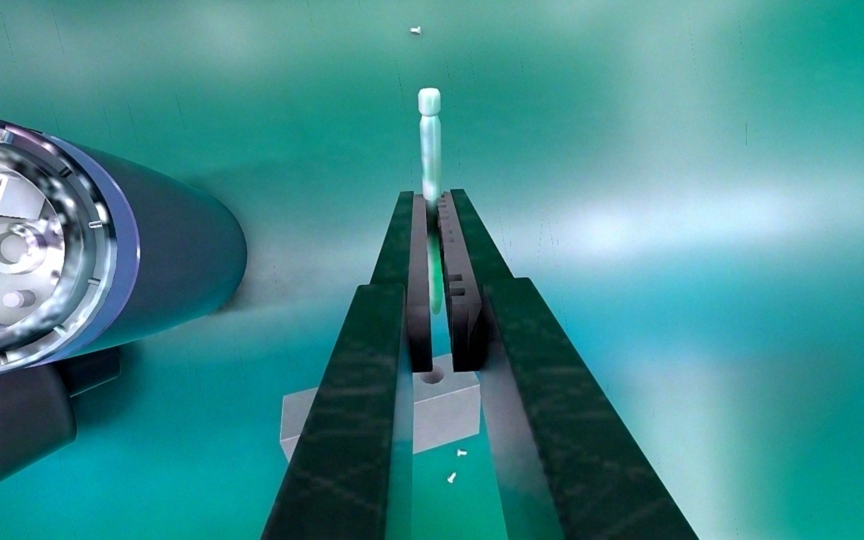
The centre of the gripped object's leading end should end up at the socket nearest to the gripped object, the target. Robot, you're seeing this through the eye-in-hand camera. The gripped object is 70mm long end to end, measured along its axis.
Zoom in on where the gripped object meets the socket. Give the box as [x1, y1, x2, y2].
[340, 220, 560, 440]
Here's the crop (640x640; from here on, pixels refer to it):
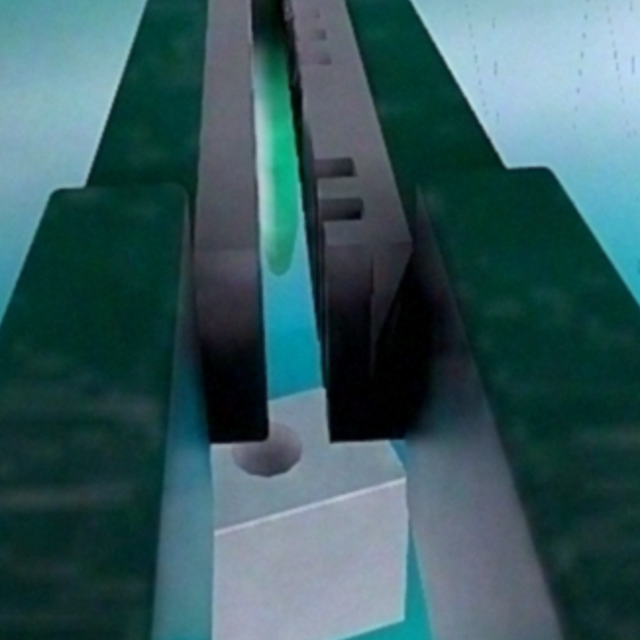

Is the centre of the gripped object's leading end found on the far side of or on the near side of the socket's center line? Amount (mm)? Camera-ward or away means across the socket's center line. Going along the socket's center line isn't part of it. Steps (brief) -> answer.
Leading end at [279, 282], socket at [266, 448]
Gap along the axis ≈ 28.2 mm
Pushed straight in, it lands at [287, 451]
Its miss has a component of 4.0 px to the near side
Scale that way ≈ 5.88 px/mm
Offset = 4.0 / 5.88 = 0.7 mm
Answer: 0.7 mm to the near side

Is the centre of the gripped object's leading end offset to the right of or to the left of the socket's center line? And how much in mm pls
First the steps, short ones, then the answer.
Leading end at [279, 282], socket at [266, 448]
Gap along the axis ≈ 28.2 mm
Pushed straight in, it lands at [287, 451]
Its miss has a component of 20.6 px right
Scale that way ≈ 7.6 px/mm
Offset = 20.6 / 7.6 = 2.7 mm
Answer: 2.7 mm right

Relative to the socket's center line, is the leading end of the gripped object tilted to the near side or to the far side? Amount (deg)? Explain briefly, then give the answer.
Leading end at [279, 282]
30 mm back along its center line: [272, 69]
If it were straight, that would be at [268, 49]
The difference has a component of 17.7 px to the near side
At about 4.43 px/mm, that's 17.7 / 4.43 = 4.0 mm
Its tail end leans asin(4.0 / 30) = 8° that way, so its leading end points to the far side
Answer: 8° to the far side

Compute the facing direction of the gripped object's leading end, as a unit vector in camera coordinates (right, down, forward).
[0.03, 0.78, 0.62]

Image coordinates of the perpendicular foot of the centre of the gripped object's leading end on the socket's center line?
[256, 279]
